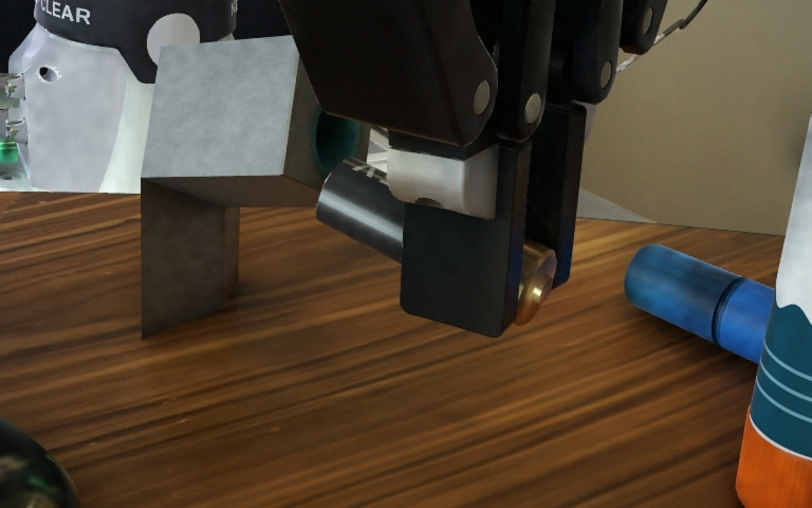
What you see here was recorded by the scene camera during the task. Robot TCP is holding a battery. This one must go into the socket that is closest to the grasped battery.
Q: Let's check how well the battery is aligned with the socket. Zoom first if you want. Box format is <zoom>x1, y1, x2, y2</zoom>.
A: <zoom>200, 0, 640, 440</zoom>
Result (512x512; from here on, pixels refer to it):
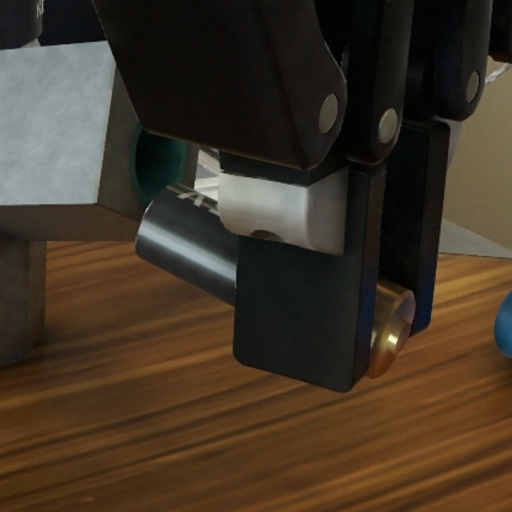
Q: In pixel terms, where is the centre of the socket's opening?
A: (158, 155)
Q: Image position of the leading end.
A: (157, 219)
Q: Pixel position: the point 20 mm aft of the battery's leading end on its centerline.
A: (252, 264)
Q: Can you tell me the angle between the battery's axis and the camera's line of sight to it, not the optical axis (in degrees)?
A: 63
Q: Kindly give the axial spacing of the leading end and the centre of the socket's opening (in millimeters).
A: 5.2
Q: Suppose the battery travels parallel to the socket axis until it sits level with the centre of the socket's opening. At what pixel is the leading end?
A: (133, 219)
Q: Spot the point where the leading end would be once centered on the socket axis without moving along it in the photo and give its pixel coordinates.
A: (182, 154)
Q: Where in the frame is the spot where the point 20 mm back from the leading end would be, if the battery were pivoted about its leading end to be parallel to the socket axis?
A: (254, 218)
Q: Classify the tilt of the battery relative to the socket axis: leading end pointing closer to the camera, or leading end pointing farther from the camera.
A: Closer
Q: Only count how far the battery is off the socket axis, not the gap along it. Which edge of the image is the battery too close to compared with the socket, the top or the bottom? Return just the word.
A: bottom
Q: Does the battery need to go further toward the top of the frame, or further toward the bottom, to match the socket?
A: Further toward the top
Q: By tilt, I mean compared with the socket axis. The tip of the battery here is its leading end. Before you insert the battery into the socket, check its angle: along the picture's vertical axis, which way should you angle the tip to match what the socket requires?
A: Down
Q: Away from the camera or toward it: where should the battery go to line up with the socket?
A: Away from it
